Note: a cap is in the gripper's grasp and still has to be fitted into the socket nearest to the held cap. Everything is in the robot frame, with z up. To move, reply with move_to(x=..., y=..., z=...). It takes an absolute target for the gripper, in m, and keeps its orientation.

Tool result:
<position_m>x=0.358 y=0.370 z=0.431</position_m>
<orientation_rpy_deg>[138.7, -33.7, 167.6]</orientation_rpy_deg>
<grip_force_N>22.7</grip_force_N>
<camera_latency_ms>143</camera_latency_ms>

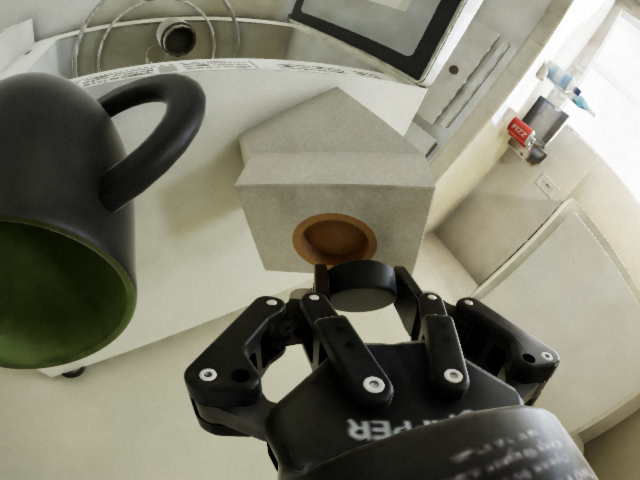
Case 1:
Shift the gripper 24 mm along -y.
move_to(x=0.358, y=0.346, z=0.431)
